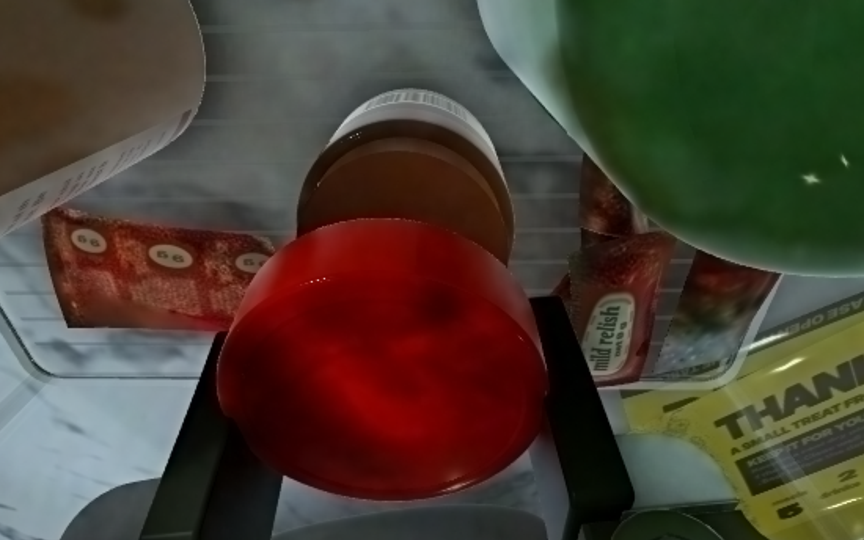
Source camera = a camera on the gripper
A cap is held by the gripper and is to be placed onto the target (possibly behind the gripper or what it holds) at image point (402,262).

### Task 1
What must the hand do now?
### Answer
Swing the cap's rear end 2.1° to the left and 5.3° nearer to the camera, pivoting on its leading end. Shift the cap 3.7 mm nearer to the camera. Then guide it straight on.

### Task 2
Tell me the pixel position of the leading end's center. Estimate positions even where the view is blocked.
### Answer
(390, 352)

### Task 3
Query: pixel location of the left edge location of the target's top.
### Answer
(294, 244)

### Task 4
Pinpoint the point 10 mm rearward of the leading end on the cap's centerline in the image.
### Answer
(386, 399)

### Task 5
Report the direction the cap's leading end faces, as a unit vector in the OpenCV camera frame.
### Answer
[0.00, -0.68, 0.74]

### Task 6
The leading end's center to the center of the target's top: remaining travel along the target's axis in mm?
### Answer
24.0 mm

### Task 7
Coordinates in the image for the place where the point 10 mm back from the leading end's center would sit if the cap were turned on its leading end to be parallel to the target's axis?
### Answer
(384, 394)

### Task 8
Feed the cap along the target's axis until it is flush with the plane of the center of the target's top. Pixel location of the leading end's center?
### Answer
(400, 279)
